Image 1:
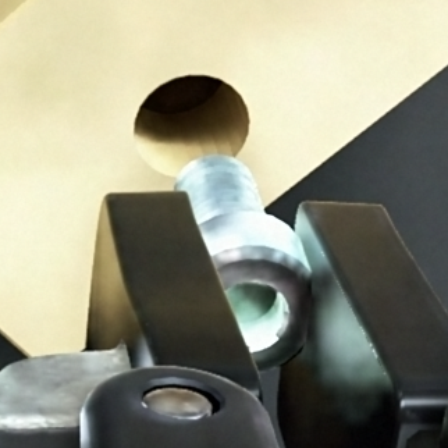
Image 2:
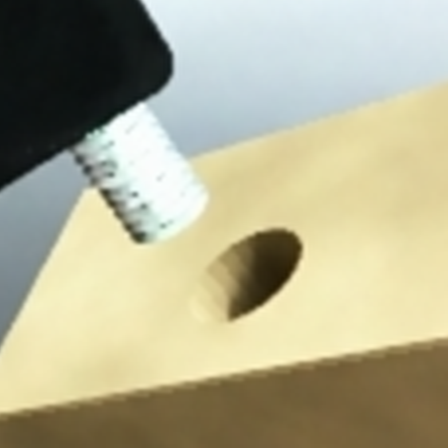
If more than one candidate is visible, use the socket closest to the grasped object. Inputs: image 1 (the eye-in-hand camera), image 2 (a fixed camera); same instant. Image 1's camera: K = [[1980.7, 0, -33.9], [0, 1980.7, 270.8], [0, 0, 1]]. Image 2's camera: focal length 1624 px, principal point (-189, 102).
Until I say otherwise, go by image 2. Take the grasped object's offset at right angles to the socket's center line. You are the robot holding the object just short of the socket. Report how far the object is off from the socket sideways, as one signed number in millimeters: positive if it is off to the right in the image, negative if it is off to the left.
-1.7 mm

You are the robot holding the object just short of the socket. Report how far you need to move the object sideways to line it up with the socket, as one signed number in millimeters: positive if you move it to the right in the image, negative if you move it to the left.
+1.7 mm

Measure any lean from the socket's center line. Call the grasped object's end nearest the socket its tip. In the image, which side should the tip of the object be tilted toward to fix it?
Right

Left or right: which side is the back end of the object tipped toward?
Right

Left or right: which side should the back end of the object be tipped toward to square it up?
Left

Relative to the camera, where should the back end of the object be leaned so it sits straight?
Toward the camera

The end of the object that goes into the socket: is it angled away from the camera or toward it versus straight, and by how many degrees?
Toward the camera, 2°

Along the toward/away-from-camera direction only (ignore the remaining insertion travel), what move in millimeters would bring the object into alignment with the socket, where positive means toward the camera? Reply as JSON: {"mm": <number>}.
{"mm": -1.0}
